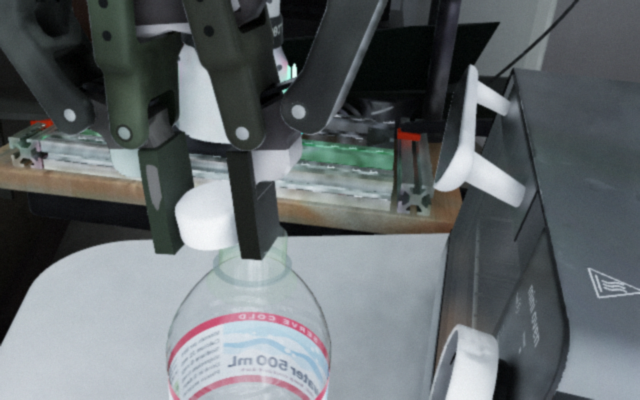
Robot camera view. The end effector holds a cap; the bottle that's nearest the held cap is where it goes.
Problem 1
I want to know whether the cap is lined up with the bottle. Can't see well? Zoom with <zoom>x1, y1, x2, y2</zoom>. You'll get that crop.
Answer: <zoom>70, 130, 310, 370</zoom>
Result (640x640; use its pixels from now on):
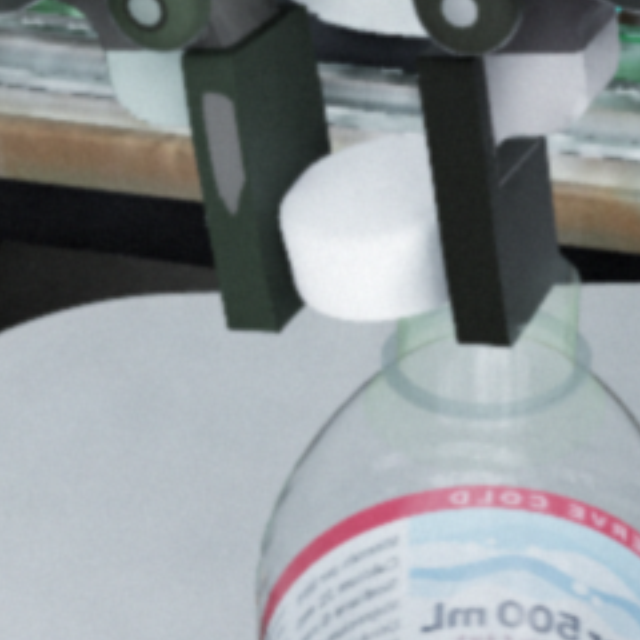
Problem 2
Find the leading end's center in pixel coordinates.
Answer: (398, 257)
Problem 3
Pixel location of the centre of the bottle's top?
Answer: (487, 352)
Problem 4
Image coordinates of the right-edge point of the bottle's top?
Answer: (592, 351)
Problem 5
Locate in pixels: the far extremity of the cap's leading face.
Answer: (399, 202)
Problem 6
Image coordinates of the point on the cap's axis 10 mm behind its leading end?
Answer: (382, 193)
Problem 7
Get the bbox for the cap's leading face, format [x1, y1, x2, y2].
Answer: [295, 200, 500, 320]
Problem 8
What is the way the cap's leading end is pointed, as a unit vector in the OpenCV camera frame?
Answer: [0.10, 0.84, 0.53]
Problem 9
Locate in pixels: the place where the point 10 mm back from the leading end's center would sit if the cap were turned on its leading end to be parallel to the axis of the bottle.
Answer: (397, 189)
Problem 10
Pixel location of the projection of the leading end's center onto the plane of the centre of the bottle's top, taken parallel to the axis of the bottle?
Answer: (398, 334)
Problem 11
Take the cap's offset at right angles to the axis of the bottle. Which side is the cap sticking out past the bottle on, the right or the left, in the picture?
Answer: left
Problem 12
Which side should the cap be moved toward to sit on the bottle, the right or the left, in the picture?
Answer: right
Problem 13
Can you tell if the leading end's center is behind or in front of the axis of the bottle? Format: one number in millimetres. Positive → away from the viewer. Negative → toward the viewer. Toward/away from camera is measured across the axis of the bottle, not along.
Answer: 4.7
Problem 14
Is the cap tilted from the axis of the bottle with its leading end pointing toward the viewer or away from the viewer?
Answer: away
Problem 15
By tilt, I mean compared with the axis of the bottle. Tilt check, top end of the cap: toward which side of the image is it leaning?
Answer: Left
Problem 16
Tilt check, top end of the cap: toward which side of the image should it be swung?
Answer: Right
